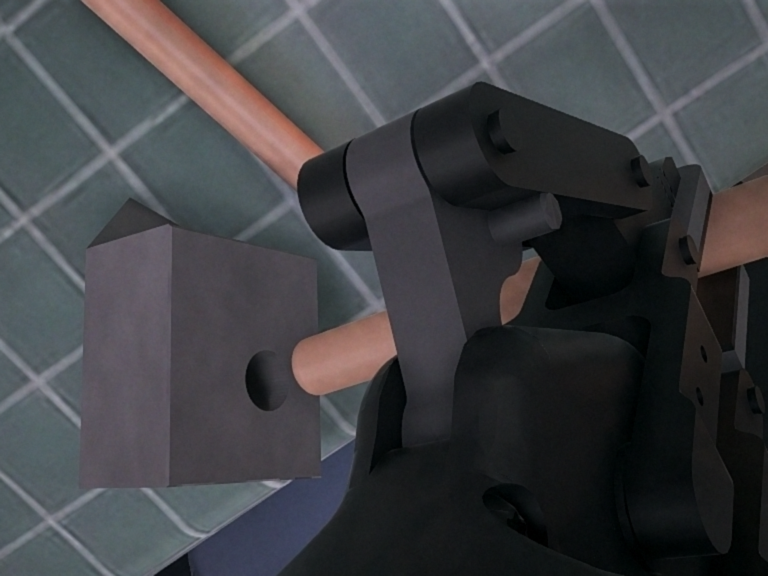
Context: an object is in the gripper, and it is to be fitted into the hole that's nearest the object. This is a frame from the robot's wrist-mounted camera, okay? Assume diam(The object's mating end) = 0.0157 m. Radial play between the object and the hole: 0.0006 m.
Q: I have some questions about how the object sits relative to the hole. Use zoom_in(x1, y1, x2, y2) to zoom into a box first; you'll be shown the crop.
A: zoom_in(230, 260, 420, 450)
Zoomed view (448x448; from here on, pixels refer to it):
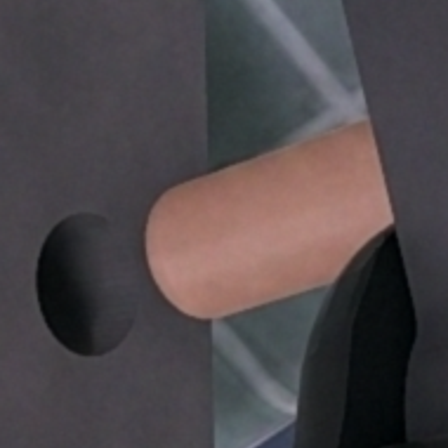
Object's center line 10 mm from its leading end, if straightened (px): (242,250)
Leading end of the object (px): (176,258)
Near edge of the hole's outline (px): (36,290)
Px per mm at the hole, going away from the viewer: 6.1
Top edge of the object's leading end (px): (161,197)
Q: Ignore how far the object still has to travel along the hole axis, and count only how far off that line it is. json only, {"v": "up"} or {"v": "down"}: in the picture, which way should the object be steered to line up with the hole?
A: {"v": "down"}
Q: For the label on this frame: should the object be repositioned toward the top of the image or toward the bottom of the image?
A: Bottom
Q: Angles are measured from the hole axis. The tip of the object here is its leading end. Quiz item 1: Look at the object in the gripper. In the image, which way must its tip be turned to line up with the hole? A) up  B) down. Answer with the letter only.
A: A
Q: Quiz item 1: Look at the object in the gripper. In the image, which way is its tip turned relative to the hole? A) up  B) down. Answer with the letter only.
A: B
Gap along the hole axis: 12.3 mm
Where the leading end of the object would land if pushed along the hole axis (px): (100,268)
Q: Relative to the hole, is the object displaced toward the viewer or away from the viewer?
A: Away from the viewer
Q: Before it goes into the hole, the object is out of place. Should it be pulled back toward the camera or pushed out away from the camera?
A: Pulled back
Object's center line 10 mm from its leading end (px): (246,235)
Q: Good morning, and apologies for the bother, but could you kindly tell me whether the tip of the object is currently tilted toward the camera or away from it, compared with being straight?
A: Toward
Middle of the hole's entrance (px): (89,284)
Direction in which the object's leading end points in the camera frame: [-0.82, 0.31, 0.48]
